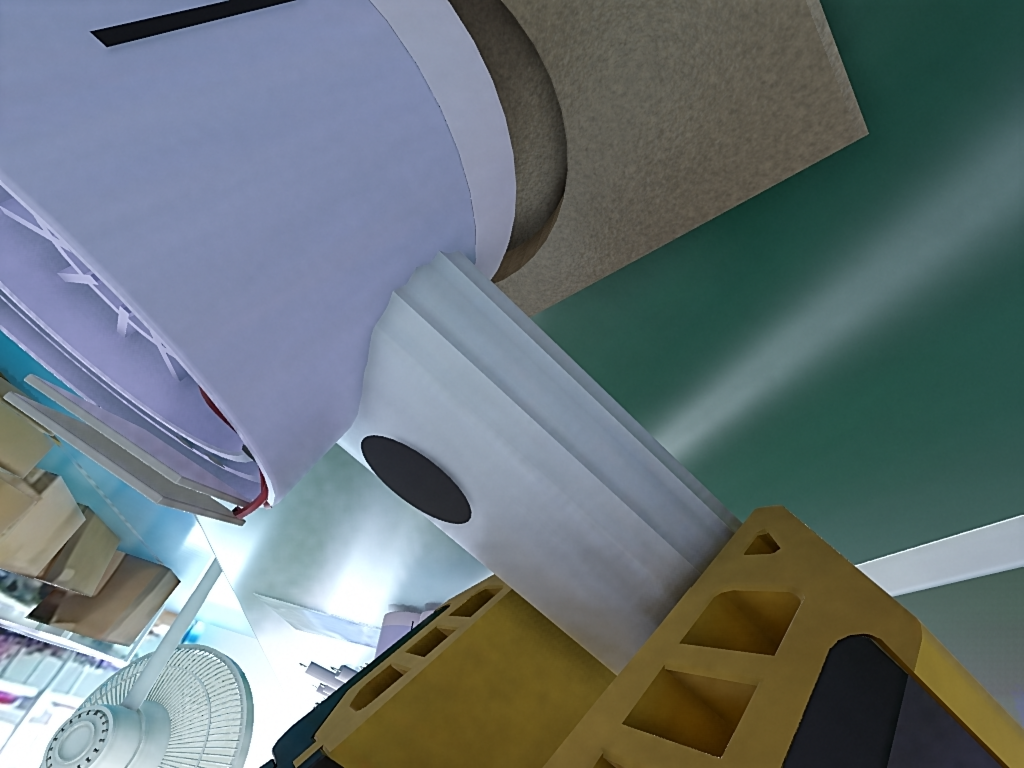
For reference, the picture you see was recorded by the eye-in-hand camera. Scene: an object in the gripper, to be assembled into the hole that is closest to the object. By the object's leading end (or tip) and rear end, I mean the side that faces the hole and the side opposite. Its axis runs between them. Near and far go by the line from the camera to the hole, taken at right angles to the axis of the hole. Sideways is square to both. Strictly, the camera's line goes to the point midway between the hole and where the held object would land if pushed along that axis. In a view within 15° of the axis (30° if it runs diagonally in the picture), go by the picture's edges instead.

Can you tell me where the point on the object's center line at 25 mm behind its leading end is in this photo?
(253, 212)
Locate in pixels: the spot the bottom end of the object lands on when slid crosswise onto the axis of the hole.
(376, 190)
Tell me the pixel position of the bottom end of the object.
(364, 150)
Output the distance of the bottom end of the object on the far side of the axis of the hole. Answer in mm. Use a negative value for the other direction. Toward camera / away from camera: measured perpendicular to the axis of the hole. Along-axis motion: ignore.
-4.5
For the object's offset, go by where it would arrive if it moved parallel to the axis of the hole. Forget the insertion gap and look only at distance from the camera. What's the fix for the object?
Move it away from the camera.
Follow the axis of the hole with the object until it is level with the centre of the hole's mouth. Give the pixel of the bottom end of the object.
(392, 120)
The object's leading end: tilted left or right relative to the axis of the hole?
right
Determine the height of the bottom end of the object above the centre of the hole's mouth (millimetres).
13.6 mm
